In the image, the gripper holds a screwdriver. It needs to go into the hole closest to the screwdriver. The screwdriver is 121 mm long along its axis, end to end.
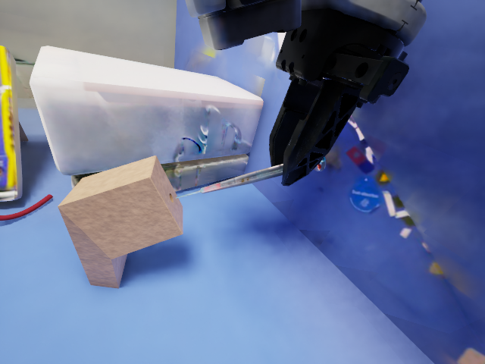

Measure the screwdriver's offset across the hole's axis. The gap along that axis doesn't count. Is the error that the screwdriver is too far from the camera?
Yes
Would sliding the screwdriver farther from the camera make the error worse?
Yes
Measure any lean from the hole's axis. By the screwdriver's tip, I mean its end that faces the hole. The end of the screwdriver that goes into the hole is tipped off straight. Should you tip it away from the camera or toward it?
away
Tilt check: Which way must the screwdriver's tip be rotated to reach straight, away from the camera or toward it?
The tip must be rotated 4° away from the camera.
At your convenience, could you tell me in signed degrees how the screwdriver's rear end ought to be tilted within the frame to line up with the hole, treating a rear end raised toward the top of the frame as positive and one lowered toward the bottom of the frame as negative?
+4°
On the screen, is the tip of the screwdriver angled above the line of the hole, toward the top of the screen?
Yes
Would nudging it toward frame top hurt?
No
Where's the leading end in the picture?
(176, 197)
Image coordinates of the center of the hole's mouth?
(171, 197)
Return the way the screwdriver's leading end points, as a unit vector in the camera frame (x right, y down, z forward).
[-0.95, 0.26, -0.17]
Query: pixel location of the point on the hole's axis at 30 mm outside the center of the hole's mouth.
(212, 184)
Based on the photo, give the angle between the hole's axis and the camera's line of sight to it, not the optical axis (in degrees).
75
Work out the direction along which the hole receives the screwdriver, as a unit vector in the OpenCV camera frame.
[-0.94, 0.32, -0.10]
